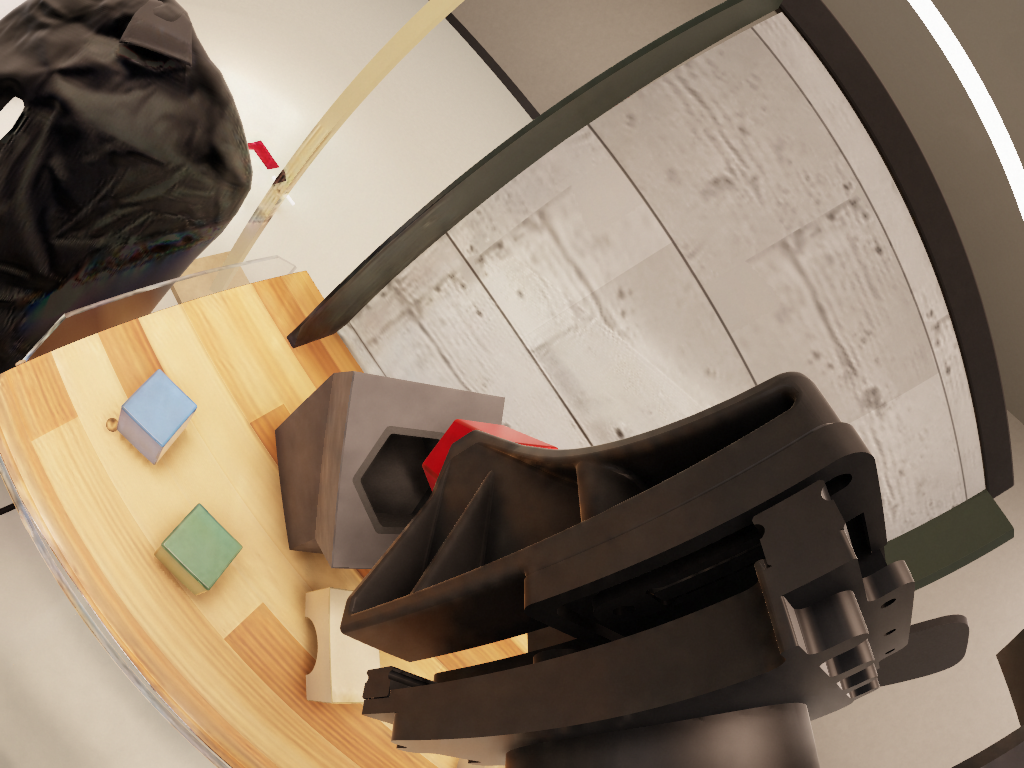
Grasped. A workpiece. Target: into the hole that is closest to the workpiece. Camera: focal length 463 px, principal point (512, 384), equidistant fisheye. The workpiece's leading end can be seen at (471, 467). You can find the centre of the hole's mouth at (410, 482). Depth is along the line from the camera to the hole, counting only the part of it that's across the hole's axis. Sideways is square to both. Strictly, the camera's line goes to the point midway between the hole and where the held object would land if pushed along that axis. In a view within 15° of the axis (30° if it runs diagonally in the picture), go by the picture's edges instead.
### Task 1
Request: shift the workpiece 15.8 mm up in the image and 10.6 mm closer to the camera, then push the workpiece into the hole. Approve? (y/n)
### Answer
No. That move goes the wrong way. Swing the workpiece's tail end 8 deg up in the image, pivoting on its leading end. Shift the workpiece 15.8 mm down in the image and 10.6 mm closer to the camera. Then guide it straight in.
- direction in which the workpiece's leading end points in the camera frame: [-0.47, -0.11, 0.87]
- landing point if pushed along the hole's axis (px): (445, 458)
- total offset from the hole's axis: 19.0 mm
